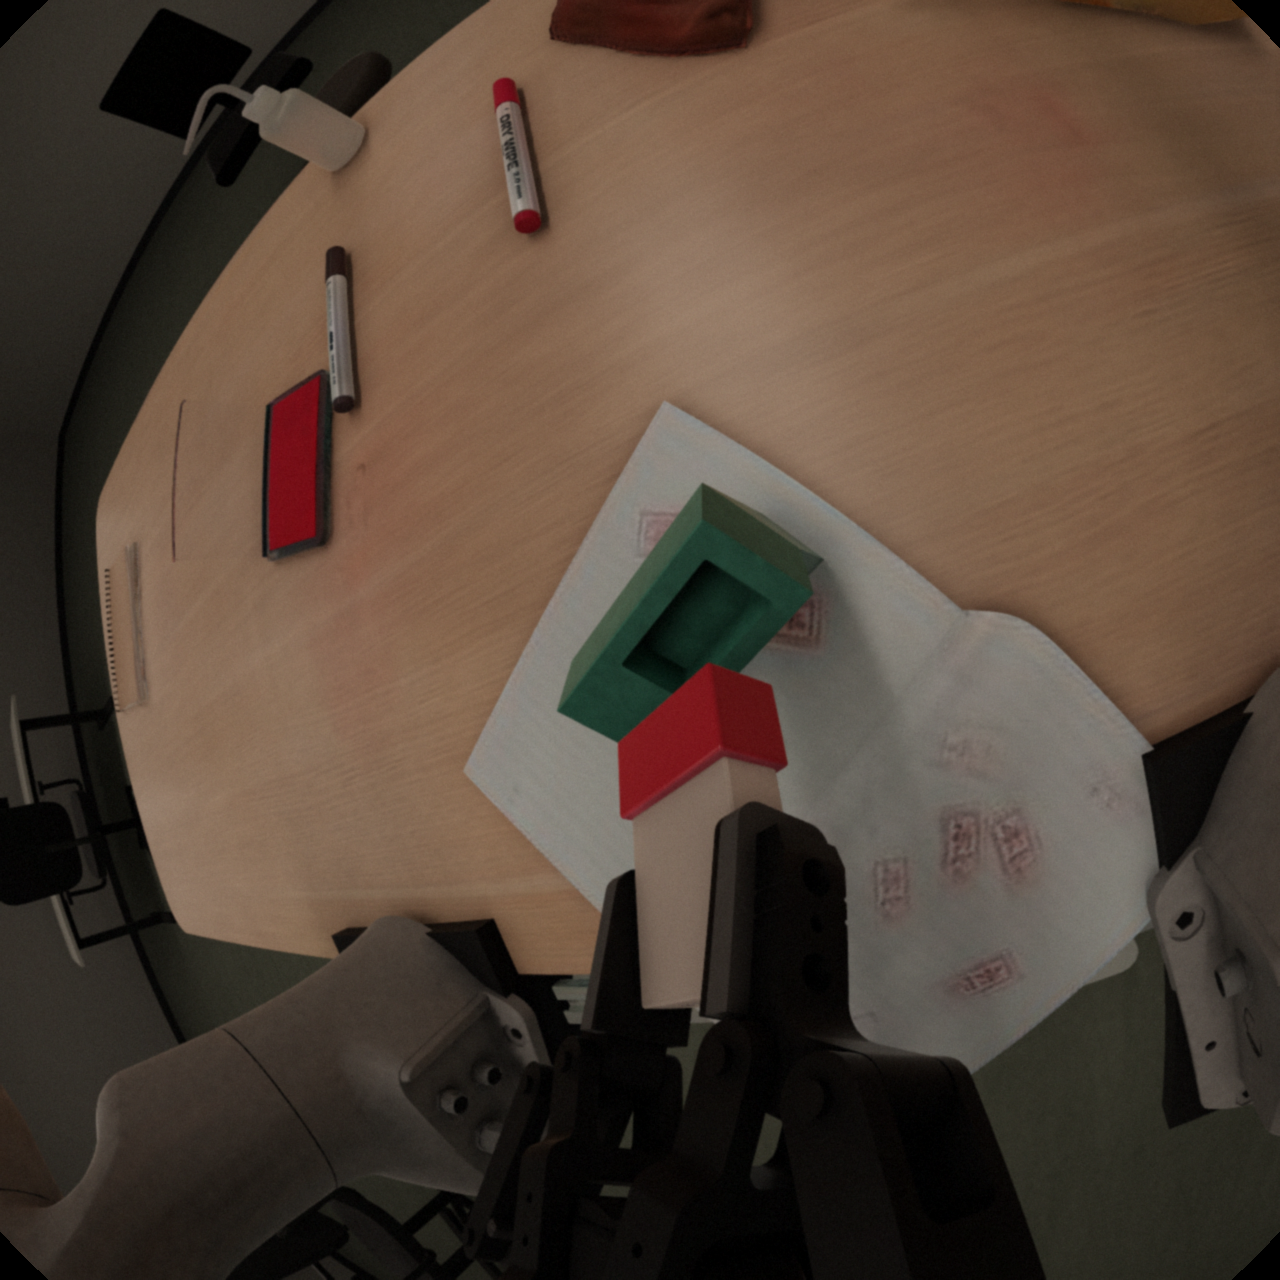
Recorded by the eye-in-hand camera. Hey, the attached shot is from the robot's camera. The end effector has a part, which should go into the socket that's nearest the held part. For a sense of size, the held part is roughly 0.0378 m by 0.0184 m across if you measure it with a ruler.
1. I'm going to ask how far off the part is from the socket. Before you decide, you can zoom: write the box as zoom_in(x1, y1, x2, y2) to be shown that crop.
zoom_in(390, 400, 880, 890)
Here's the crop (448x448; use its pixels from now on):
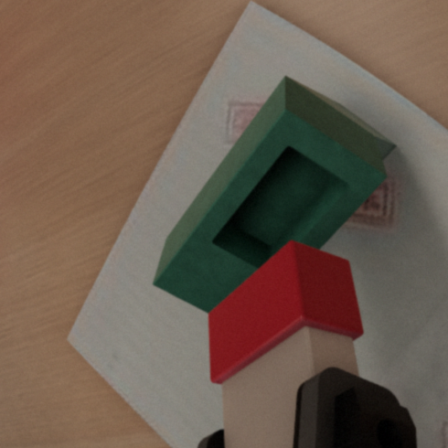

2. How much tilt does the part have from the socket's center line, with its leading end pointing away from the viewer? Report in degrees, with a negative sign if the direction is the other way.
-16

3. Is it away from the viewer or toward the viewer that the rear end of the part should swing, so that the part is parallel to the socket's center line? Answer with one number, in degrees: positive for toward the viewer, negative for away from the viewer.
16
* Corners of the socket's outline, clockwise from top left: (288, 144), (351, 185), (269, 274), (210, 242)
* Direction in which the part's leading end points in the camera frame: [-0.05, -0.77, 0.63]
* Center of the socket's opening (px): (278, 215)

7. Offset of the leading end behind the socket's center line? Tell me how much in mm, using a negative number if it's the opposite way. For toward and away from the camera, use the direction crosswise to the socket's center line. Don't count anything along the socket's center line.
0.5

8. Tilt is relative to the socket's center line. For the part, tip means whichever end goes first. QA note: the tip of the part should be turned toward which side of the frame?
Right

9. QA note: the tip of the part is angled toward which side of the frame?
Left
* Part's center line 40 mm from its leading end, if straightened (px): (268, 417)
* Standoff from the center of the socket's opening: 32.4 mm
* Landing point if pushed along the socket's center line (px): (277, 216)

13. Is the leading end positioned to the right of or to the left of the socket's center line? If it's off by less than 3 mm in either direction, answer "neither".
neither
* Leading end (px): (275, 287)
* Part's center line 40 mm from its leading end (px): (291, 438)
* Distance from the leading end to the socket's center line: 0.5 mm
